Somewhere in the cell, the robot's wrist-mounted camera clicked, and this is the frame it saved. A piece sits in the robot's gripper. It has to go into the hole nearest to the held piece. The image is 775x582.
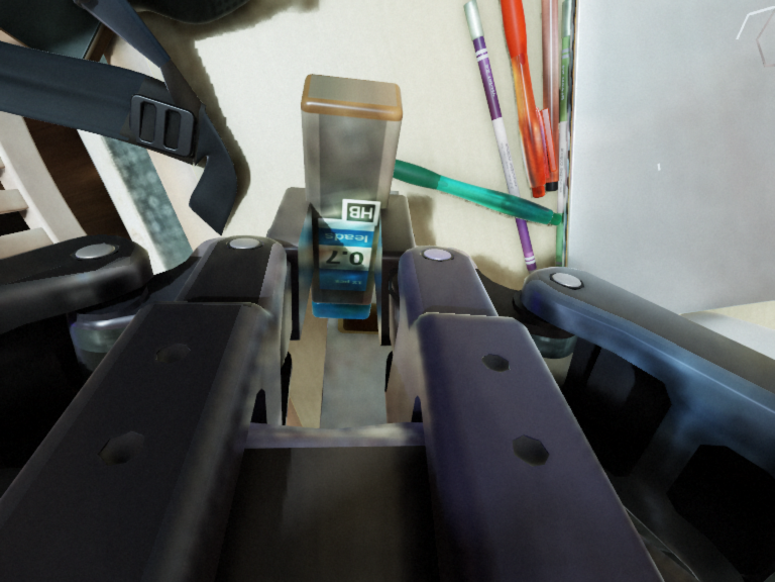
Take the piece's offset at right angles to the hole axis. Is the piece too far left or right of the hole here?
left

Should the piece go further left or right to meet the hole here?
right

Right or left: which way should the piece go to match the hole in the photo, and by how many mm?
Right, 11.2 mm

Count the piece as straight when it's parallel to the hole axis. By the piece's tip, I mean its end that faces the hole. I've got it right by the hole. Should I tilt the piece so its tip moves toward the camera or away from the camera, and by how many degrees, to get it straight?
Tip toward the camera, 11.5°

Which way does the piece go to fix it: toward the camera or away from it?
Away from the camera, 10.5 mm.
